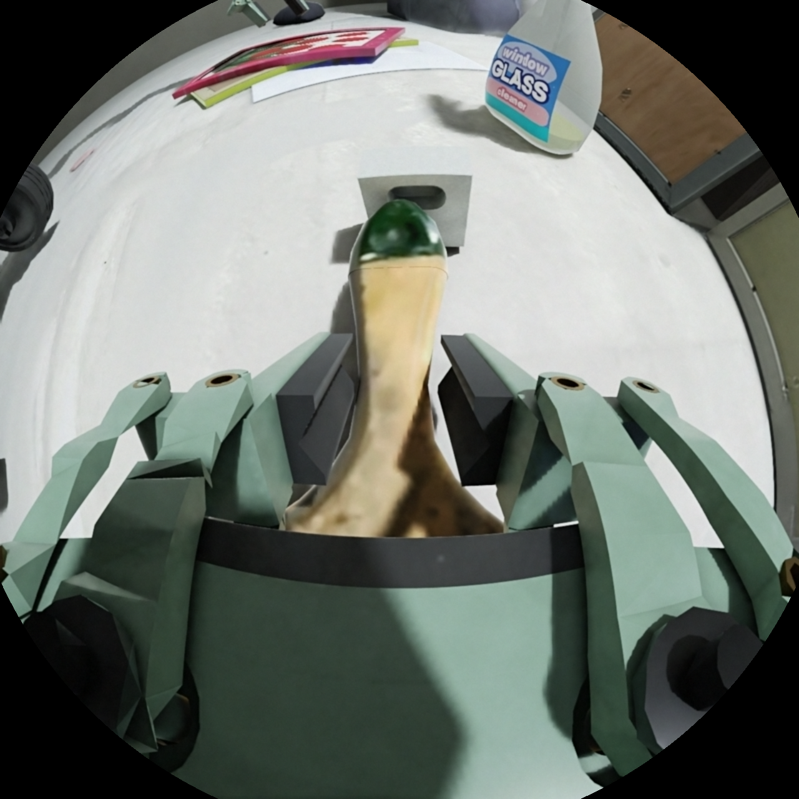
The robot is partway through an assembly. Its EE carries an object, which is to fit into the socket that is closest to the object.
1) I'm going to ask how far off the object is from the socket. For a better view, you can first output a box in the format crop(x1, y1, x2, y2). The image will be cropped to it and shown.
crop(260, 150, 520, 410)
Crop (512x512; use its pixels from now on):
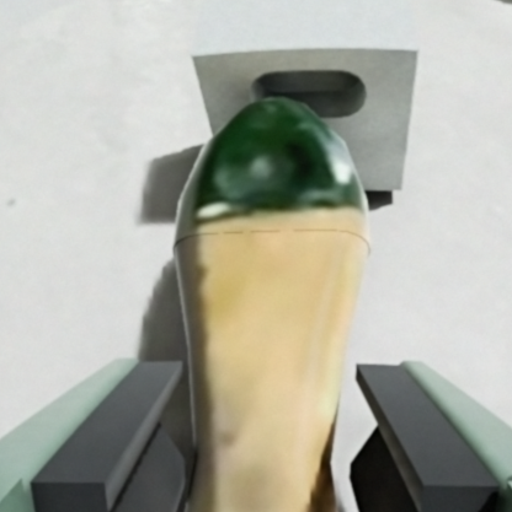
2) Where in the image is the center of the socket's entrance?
(308, 94)
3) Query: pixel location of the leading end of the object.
(276, 101)
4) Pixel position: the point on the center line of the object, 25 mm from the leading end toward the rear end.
(272, 185)
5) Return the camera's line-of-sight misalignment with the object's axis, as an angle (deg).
44
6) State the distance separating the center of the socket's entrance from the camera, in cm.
14.1 cm
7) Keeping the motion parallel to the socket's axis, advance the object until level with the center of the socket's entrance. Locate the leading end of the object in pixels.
(276, 98)
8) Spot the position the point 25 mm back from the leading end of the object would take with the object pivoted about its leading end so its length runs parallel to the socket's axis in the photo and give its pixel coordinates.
(271, 180)
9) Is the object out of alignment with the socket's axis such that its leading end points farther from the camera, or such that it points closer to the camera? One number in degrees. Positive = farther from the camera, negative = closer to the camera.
-3
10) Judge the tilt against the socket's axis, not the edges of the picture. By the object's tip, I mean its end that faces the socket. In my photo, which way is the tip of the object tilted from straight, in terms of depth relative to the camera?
Toward the camera
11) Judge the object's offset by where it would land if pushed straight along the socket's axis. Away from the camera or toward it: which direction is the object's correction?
Toward the camera.
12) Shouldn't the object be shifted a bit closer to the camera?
Yes
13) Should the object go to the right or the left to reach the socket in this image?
The right
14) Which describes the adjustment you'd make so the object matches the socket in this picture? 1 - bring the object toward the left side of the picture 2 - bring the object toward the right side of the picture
2
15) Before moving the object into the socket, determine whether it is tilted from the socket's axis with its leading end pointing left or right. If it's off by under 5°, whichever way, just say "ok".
ok
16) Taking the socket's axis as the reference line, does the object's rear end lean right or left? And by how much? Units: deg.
1° right
